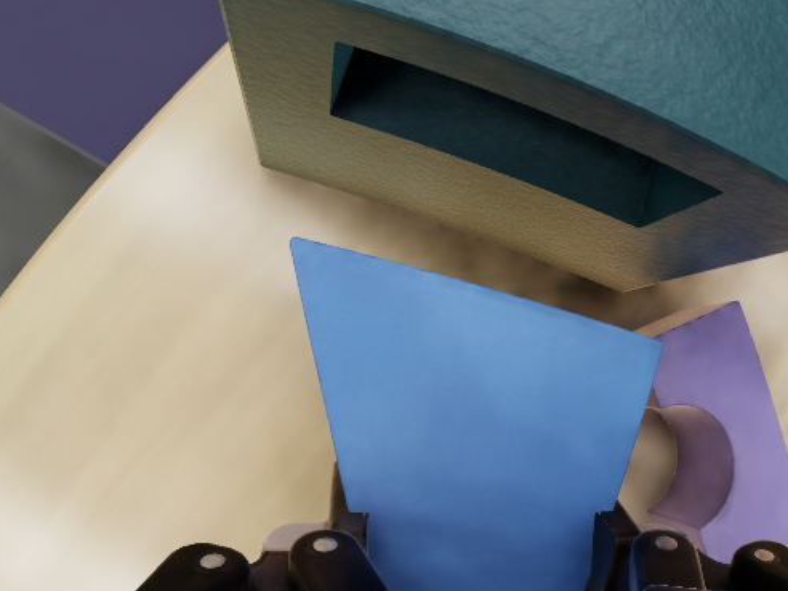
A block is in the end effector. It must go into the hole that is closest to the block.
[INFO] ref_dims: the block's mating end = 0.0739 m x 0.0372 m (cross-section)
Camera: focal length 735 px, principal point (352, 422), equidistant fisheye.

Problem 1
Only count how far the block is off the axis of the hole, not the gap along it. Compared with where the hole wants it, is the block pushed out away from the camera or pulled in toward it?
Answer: Pushed out

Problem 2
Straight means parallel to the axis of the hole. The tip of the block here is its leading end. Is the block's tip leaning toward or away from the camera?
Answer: It's leaning toward the camera.

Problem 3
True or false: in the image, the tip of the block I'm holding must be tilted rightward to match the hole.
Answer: True

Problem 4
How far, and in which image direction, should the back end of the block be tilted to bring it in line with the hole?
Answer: 2° to the left

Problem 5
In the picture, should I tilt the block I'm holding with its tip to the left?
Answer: No
